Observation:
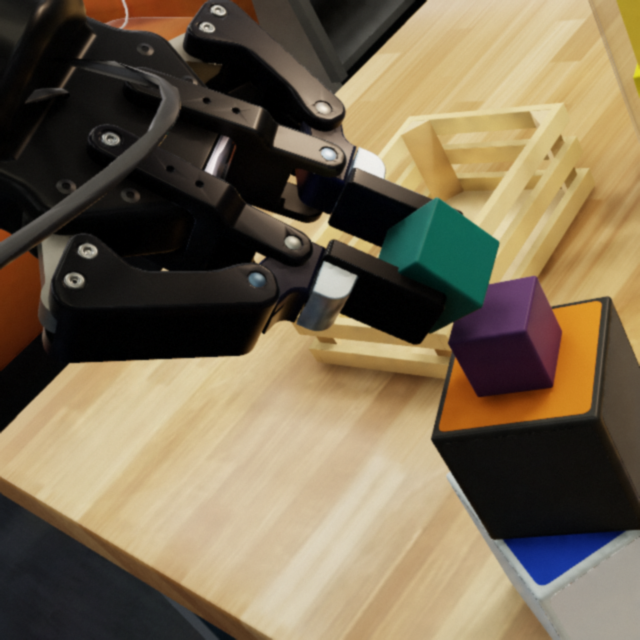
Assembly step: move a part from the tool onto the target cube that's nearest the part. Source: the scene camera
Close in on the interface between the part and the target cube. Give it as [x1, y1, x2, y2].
[380, 180, 600, 400]
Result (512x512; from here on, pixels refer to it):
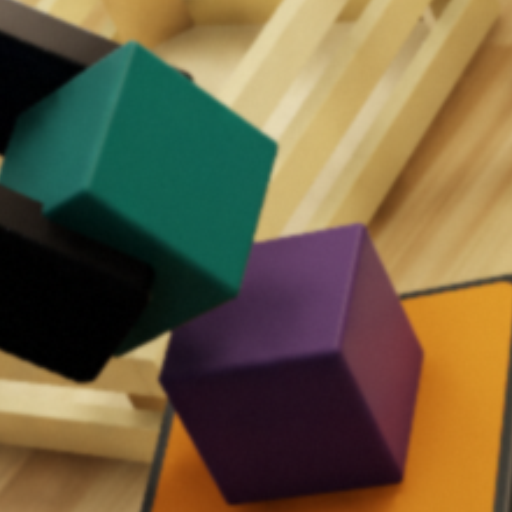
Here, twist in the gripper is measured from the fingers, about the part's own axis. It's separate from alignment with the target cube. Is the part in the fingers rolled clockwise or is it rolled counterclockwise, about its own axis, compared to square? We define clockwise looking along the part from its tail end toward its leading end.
clockwise
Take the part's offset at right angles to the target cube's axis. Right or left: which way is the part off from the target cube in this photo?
It's off to the left.
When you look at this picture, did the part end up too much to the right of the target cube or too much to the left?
left
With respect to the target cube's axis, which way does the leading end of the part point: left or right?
right
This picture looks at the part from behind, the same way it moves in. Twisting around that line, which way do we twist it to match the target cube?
Counterclockwise.
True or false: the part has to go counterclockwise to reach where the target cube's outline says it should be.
True.
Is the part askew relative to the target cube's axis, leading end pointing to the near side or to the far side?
near side
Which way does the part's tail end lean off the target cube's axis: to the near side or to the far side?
far side
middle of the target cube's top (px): (260, 298)
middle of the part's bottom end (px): (198, 253)
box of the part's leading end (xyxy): [115, 142, 283, 362]
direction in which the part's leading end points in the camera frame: [0.80, 0.51, 0.32]
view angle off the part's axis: 65°
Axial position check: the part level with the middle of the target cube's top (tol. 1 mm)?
no
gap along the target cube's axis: 10.5 mm
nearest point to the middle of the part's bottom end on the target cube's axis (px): (230, 240)
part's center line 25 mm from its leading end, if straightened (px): (122, 107)
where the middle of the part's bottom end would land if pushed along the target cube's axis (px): (228, 311)
